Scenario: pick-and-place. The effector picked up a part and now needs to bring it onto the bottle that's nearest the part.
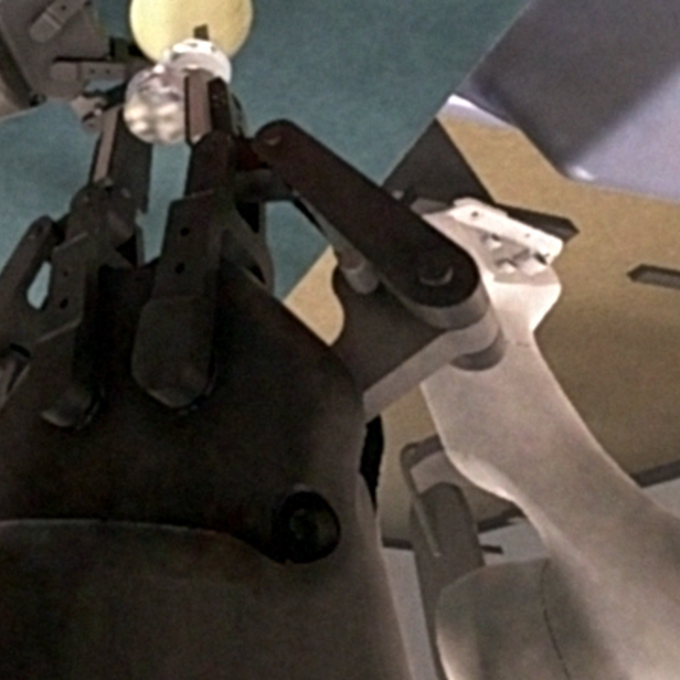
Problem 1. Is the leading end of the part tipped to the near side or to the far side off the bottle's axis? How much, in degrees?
1 degree to the far side
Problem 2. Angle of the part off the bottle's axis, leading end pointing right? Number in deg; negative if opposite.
2
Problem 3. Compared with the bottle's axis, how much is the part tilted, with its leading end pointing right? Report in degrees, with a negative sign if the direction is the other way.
2
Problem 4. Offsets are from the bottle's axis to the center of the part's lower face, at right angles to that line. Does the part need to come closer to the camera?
No.
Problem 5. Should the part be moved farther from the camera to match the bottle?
Yes
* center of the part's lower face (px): (163, 97)
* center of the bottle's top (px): (193, 89)
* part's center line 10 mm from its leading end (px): (161, 113)
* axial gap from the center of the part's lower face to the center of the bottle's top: 0.0140 m
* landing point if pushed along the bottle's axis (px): (163, 76)
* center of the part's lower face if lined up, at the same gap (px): (194, 110)
